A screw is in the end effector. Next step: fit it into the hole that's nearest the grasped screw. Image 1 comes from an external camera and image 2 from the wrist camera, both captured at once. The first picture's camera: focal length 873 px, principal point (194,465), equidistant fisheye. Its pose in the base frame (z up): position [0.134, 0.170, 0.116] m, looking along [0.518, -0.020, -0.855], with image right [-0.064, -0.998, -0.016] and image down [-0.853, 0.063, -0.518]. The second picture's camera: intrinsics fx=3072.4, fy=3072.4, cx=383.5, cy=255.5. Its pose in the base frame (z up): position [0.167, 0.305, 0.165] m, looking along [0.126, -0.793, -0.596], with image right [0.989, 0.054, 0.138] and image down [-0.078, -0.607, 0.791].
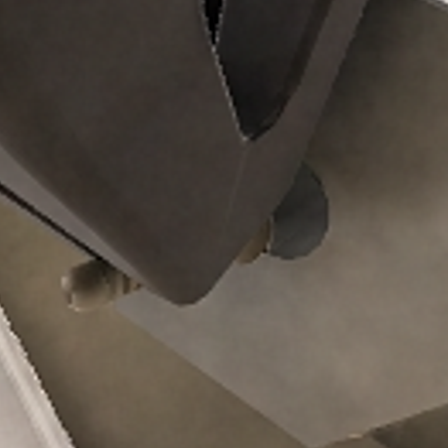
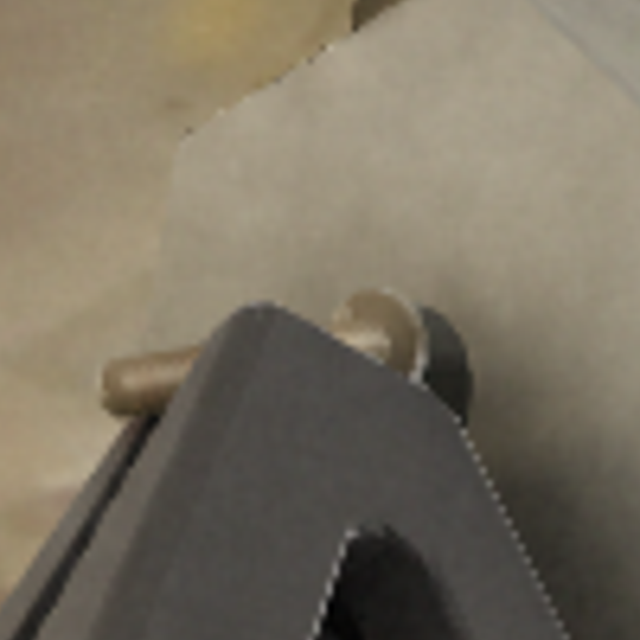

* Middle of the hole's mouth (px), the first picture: (274,203)
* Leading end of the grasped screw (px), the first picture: (246,224)
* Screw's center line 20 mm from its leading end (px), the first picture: (110,276)
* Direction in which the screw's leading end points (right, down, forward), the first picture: [0.51, -0.40, 0.76]
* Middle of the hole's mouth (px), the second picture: (401,394)
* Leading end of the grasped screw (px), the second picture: (391,341)
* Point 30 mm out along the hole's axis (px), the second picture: (8,335)
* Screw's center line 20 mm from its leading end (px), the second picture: (162,381)
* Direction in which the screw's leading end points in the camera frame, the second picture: [0.60, -0.08, 0.79]
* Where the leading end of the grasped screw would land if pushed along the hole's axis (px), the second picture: (407,344)
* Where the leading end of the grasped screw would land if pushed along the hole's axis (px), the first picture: (254,219)

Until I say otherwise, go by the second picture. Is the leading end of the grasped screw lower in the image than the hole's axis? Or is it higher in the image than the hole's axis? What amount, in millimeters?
Higher, 2.9 mm

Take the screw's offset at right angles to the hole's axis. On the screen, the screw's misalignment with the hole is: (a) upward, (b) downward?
(a) upward

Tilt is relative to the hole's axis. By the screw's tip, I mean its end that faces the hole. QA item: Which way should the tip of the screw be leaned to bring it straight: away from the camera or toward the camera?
The tip should be leaned 6° toward the camera.

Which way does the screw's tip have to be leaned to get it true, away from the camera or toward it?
Toward

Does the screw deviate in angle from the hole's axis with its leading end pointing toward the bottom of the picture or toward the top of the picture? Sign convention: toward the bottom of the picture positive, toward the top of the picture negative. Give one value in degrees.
-12

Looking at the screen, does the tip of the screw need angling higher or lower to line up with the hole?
Lower
